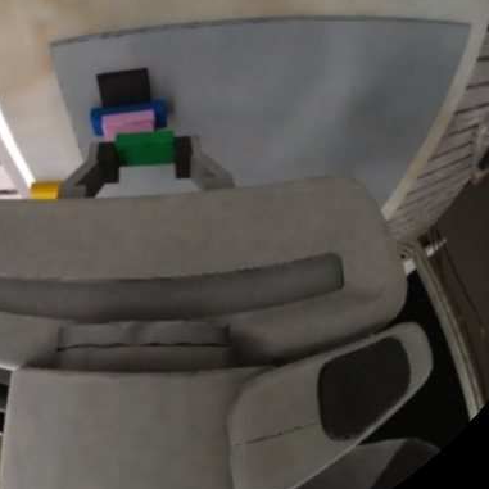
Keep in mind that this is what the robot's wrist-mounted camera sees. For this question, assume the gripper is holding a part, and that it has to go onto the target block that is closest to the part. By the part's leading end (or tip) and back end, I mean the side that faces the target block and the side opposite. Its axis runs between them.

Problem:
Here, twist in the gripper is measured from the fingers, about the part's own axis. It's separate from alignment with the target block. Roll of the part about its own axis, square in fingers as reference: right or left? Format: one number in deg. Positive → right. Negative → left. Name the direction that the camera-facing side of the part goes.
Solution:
2
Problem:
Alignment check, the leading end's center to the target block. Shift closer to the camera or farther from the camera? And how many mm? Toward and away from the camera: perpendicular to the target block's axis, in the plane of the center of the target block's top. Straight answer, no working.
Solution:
Farther, 5.4 mm
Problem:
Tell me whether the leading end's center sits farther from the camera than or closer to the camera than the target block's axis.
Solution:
Closer
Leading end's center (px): [145, 142]
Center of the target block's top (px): [130, 134]
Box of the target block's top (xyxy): [103, 122, 155, 145]
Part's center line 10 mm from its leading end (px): [145, 155]
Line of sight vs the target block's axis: 41 degrees
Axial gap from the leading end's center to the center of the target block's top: 14.2 mm
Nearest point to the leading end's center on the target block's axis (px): [131, 150]
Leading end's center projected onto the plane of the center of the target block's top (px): [143, 126]
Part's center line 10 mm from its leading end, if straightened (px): [146, 155]
